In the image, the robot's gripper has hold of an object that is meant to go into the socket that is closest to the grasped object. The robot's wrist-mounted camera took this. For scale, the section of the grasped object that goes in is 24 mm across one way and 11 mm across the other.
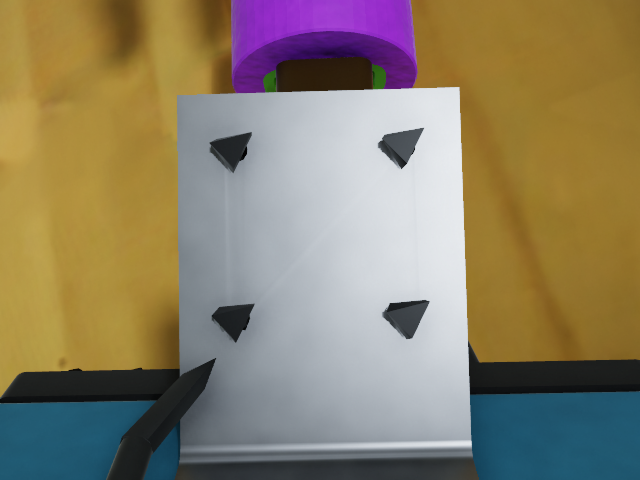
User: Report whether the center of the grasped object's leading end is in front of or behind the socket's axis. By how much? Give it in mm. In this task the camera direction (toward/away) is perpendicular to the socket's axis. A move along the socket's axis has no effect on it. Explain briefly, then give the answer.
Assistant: Leading end at (324, 69), socket at (324, 83)
Gap along the axis ≈ 2.4 mm
Pushed straight in, it lands at (323, 61)
Its miss has a component of 21.8 px toward the viewer
Scale that way ≈ 2.01 px/mm
Offset = 21.8 / 2.01 = 10.8 mm
Answer: 10.8 mm in front
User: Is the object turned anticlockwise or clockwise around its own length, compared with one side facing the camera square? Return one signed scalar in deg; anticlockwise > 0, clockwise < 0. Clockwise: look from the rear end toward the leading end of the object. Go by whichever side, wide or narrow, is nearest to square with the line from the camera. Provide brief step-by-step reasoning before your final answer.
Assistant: Across its leading end, its midline runs from (276, 71) to (371, 67)
Square to the camera, that would run from (276, 71) to (371, 68)
So it's rolled about 1° anticlockwise
Answer: 1
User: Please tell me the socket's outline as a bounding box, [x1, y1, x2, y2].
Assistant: [273, 67, 375, 97]
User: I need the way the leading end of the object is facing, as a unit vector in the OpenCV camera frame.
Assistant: [-0.02, -0.95, 0.30]
